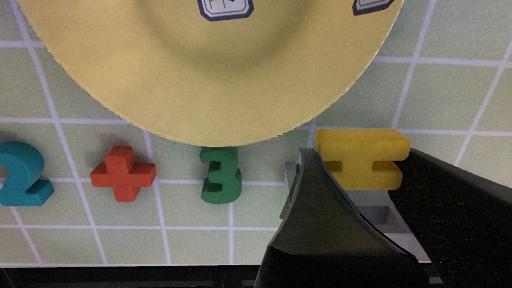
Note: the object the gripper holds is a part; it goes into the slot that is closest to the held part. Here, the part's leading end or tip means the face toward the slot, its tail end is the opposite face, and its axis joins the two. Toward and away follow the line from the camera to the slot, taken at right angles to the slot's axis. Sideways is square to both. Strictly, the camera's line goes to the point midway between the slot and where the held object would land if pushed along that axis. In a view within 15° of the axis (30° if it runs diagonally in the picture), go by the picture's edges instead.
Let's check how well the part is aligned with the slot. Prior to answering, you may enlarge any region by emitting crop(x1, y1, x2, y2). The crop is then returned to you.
crop(240, 88, 440, 288)
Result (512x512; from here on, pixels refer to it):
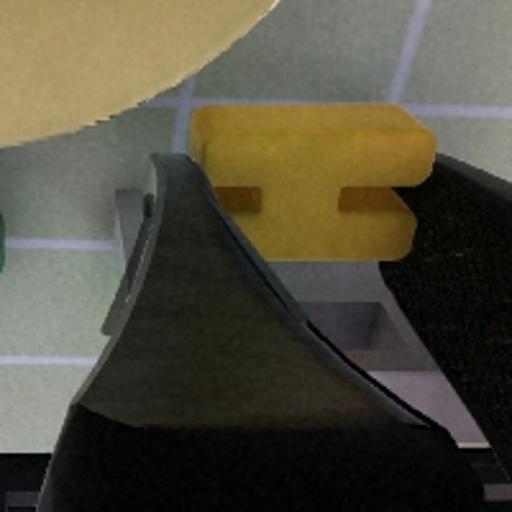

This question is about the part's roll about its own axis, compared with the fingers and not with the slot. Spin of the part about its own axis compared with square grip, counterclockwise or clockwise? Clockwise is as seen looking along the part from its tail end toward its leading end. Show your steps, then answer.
Across its leading end, its midline runs from x=185, y=243 to x=391, y=243
Square in the fingers, that would run from x=187, y=246 to x=388, y=240
So it's rolled about 3° clockwise
Answer: Clockwise

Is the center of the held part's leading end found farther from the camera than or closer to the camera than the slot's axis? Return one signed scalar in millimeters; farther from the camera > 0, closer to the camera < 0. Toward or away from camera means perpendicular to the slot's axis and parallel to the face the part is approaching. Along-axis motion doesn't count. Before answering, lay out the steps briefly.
Leading end at x=288, y=243, slot at x=294, y=324
Gap along the axis ≈ 18.6 mm
Pushed straight in, it lands at x=272, y=328
Its miss has a component of 9.9 px closer to the camera
Scale that way ≈ 3.78 px/mm
Offset = 9.9 / 3.78 = 2.6 mm
Answer: -2.6

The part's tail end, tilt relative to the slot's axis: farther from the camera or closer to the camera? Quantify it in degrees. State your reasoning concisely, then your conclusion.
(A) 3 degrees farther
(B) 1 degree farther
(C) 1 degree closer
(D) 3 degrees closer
Leading end at x=288, y=243
20 mm back along its center line: x=307, y=132
If it were straight, that would be at x=308, y=134
The difference has a component of 2.7 px farther from the camera
At about 2.94 px/mm, that's 2.7 / 2.94 = 0.9 mm
Its tail end leans asin(0.9 / 20) = 3° that way, so its leading end points closer to the camera
Answer: A
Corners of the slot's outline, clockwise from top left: x=189, y=301, x=380, y=301, x=410, y=350, x=201, y=349
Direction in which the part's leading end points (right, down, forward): [0.01, 0.90, 0.43]
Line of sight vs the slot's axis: 49 degrees
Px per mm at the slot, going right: 6.1
